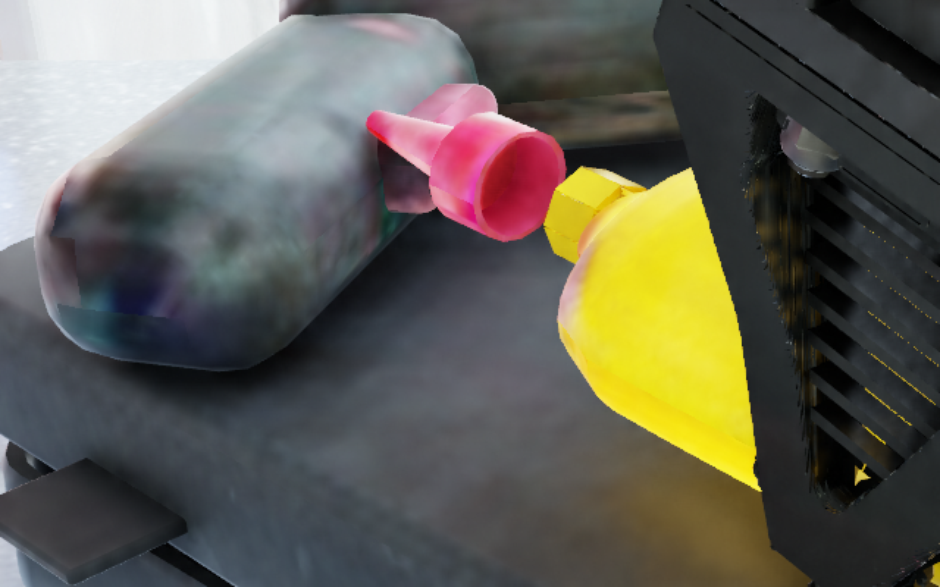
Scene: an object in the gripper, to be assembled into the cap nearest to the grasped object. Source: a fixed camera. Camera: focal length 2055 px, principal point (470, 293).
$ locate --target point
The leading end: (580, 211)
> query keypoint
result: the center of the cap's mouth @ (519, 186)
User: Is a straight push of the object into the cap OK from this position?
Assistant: Yes. It's lined up and straight, so guide it straight in.

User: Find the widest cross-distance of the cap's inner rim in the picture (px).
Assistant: 103

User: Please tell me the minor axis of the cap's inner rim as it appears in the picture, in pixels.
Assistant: 72

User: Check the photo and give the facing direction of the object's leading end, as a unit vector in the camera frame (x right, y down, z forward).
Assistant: [-0.63, -0.35, 0.69]

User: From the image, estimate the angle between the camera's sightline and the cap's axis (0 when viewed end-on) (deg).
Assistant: 46

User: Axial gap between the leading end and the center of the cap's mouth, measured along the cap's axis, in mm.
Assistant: 14.5 mm

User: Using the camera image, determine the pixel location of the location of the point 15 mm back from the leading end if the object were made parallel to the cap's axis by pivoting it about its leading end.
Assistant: (646, 243)
